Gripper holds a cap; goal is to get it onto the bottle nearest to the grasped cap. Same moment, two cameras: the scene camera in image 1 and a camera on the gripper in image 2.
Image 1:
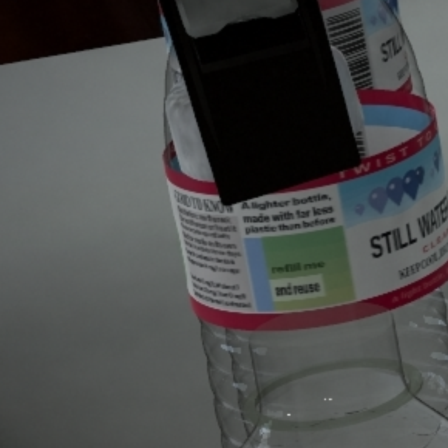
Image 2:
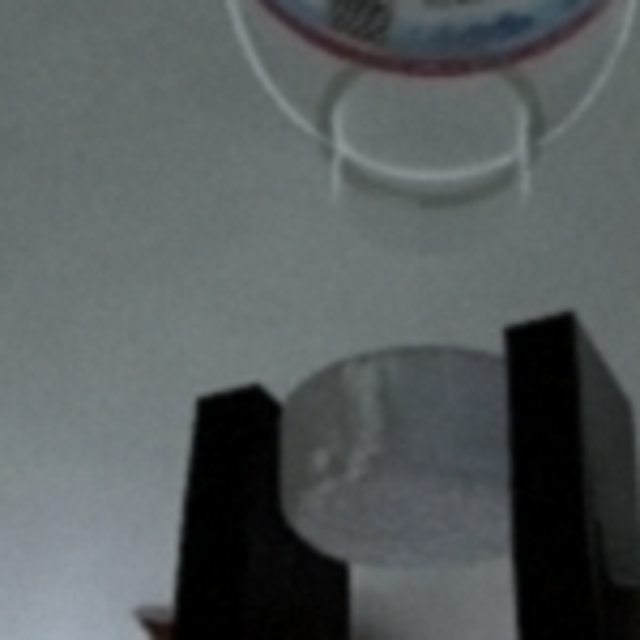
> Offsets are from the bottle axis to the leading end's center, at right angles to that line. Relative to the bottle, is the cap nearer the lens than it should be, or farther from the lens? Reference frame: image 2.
Farther
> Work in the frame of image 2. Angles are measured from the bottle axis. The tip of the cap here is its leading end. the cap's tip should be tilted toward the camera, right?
no
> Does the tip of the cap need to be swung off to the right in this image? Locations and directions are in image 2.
Yes.
